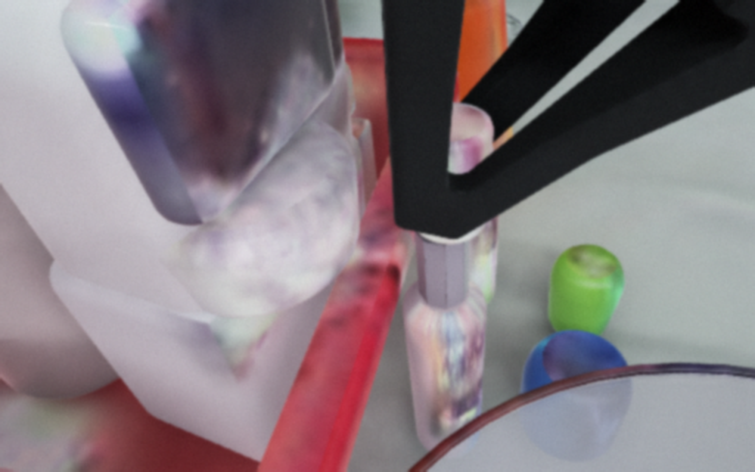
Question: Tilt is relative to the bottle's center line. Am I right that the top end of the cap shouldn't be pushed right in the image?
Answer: Yes

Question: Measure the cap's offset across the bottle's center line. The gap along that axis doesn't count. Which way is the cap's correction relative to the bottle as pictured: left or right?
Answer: Left

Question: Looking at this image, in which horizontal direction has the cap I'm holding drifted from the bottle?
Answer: To the right.

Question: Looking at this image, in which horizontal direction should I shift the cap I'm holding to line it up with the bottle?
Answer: To the left.

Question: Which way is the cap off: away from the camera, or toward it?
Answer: toward
